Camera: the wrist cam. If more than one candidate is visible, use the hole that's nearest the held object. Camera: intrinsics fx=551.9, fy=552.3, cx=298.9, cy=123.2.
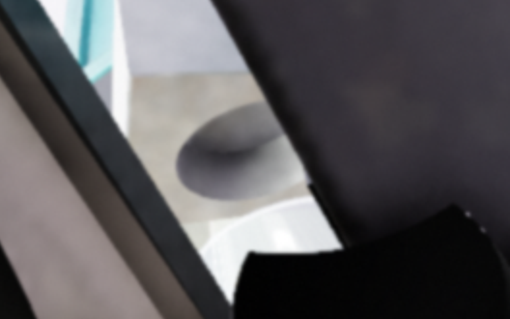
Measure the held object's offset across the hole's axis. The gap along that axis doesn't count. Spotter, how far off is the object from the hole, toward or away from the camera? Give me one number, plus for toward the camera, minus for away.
+8.7 mm
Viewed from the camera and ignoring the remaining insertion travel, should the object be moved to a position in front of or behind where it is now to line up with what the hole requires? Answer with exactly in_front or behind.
behind
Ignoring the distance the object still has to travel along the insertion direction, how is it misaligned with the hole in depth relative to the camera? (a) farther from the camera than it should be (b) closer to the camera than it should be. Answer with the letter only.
b
